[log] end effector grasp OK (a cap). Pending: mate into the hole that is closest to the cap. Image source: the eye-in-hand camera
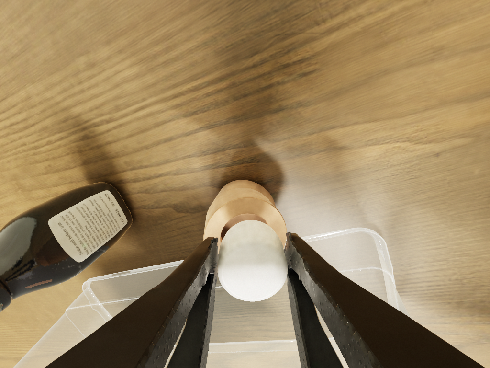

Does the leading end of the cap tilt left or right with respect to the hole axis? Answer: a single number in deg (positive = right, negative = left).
7
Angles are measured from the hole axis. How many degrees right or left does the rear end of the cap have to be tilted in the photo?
7° right.
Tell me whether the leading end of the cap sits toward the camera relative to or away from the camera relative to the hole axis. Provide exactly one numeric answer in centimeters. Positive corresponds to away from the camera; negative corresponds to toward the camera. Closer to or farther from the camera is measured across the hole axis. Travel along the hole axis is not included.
-0.46
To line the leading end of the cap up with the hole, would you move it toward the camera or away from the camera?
Away
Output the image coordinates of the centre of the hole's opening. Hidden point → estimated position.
(246, 238)
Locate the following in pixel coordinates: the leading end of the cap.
(250, 246)
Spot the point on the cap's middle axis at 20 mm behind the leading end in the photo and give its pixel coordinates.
(252, 271)
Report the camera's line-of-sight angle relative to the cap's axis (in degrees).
30 degrees
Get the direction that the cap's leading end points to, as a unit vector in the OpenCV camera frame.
[-0.01, -0.22, 0.98]
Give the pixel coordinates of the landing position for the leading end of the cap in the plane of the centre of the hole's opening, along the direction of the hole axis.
(246, 231)
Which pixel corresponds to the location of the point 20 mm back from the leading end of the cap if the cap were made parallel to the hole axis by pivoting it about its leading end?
(258, 270)
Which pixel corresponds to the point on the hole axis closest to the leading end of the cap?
(251, 254)
